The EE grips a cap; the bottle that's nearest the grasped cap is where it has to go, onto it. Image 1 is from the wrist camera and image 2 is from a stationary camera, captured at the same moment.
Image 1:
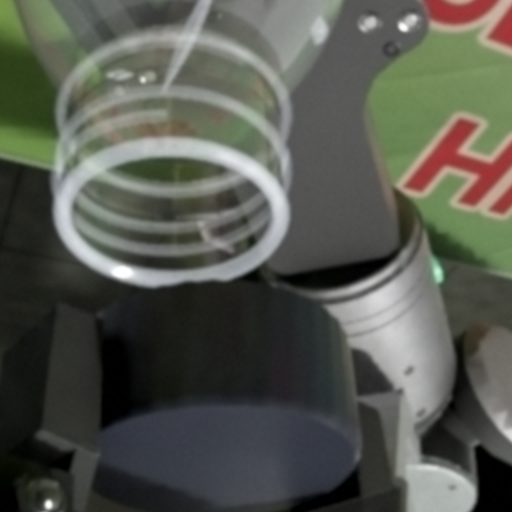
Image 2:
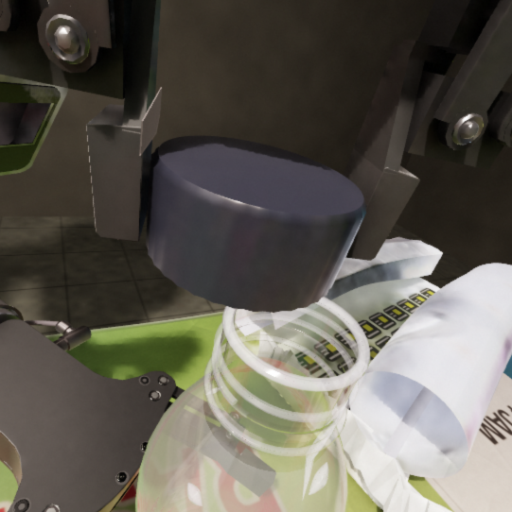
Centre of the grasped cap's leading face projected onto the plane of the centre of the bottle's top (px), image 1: [212, 285]
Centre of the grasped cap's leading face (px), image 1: [212, 359]
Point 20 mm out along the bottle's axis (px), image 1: [166, 351]
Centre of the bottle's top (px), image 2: [297, 324]
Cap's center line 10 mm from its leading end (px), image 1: [214, 420]
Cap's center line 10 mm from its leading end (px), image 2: [253, 206]
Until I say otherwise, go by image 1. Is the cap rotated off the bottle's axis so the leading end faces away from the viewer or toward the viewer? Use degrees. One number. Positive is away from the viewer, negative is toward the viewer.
3
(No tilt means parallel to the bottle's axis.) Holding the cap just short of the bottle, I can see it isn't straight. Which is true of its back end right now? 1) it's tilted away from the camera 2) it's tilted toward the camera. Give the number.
2
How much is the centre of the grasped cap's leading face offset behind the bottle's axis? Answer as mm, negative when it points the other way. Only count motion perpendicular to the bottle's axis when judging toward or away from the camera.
15.2
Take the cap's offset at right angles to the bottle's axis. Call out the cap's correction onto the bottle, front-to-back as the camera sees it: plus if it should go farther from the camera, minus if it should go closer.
-15.2 mm
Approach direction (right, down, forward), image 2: [-0.19, 0.83, 0.53]
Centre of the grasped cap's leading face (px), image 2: [242, 249]
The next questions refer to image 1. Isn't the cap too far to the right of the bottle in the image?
Yes
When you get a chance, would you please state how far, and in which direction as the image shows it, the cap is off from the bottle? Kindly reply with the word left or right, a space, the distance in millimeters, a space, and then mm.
right 6.4 mm
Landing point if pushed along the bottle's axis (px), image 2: [231, 297]
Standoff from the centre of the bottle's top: 13.0 mm
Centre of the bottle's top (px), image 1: [170, 226]
